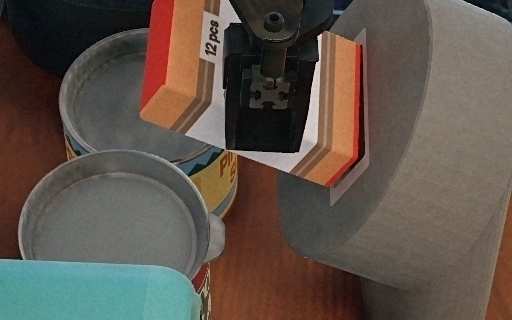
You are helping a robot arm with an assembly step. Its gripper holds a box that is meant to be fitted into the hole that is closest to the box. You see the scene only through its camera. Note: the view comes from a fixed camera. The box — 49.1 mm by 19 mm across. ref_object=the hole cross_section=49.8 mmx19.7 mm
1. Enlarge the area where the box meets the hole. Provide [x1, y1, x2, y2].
[100, 0, 380, 280]
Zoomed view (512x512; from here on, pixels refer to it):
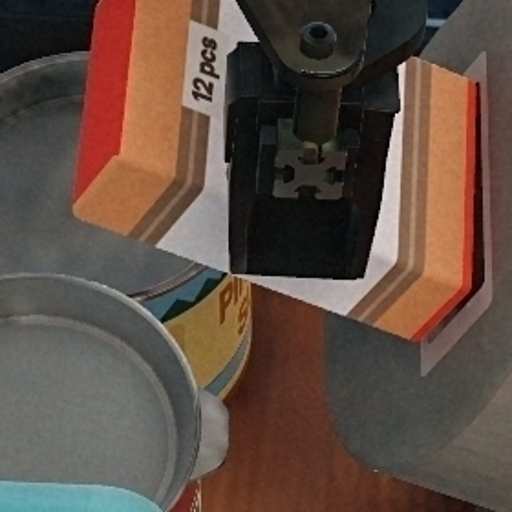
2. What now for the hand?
Roll the box 4 degrees anticlockwise, as seen from its back end. Then slide it straight in.
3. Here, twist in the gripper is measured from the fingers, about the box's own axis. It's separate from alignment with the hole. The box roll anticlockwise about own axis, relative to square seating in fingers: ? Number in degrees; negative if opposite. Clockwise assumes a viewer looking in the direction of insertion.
-9
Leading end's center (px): (449, 211)
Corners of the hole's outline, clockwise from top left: (479, 79), (485, 288), (427, 346), (425, 138)
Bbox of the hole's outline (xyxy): [425, 79, 485, 346]
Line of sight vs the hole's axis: 66 degrees
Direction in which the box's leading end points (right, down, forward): [0.87, 0.32, 0.38]
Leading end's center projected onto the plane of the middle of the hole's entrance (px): (452, 212)
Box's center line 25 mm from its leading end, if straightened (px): (331, 167)
